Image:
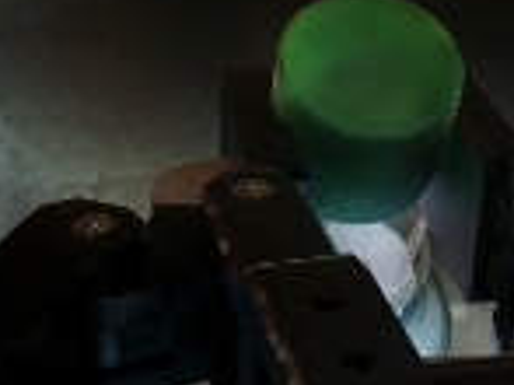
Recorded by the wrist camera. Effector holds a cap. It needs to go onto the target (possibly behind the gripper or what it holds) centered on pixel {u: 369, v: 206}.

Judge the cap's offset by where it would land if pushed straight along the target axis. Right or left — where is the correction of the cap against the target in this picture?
Right
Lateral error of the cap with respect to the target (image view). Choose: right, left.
Left
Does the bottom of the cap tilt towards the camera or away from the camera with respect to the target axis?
towards
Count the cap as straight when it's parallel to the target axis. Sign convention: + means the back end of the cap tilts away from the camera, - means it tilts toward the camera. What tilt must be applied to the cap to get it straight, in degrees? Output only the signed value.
-7
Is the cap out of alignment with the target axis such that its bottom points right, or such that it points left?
left
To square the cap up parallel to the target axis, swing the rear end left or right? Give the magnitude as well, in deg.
left, 2°
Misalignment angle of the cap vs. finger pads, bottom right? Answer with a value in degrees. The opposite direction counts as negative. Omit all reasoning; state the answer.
1
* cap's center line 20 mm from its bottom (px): (369, 71)
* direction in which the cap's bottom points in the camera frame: [-0.02, 0.56, 0.83]
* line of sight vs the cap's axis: 33°
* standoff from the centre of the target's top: 19.3 mm
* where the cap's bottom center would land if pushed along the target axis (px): (343, 203)
